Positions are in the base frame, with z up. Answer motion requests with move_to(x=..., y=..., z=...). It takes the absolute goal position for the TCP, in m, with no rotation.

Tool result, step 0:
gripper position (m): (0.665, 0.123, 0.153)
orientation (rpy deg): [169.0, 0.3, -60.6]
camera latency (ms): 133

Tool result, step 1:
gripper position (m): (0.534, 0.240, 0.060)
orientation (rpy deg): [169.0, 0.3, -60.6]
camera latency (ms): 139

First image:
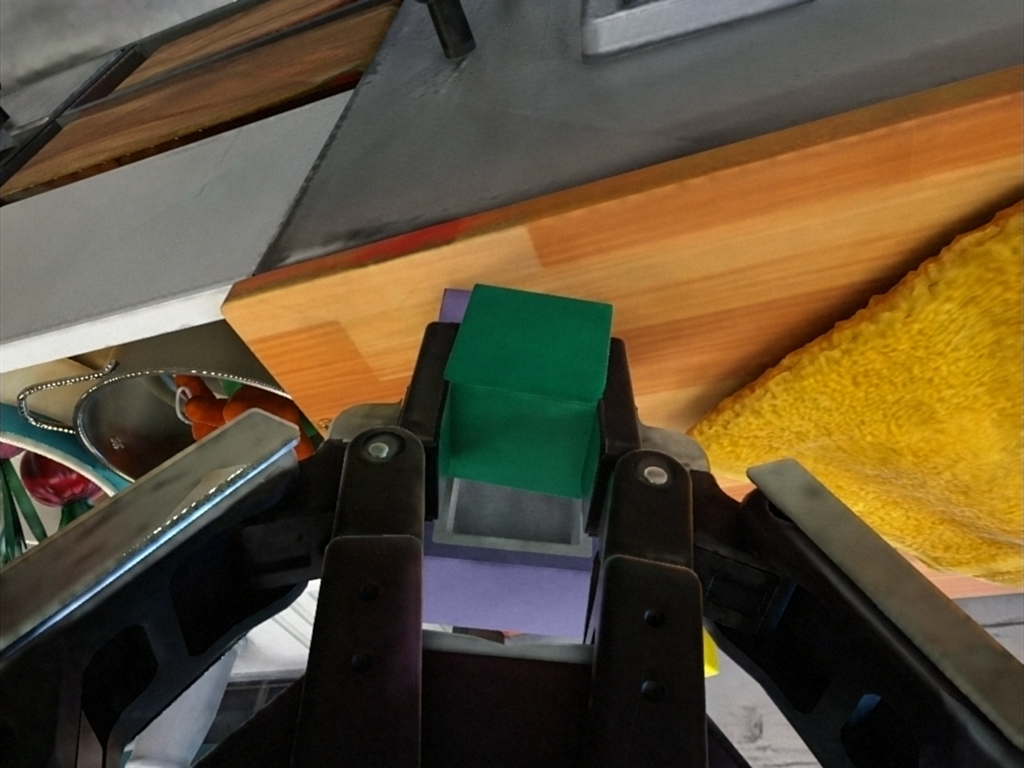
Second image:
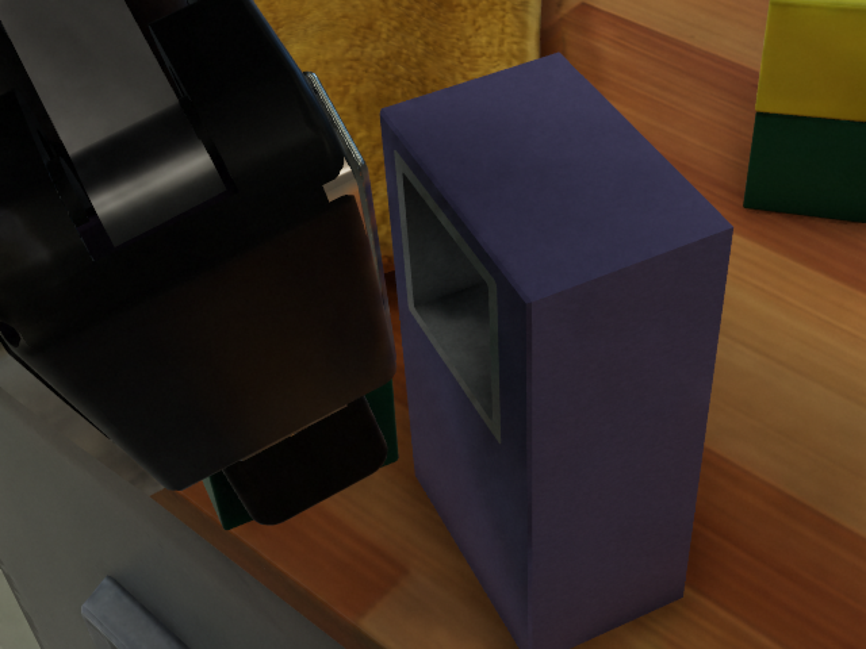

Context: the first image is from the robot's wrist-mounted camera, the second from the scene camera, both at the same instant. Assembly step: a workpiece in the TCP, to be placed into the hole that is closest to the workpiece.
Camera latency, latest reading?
139 ms

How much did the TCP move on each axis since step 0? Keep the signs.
(-0.131, 0.117, -0.093)
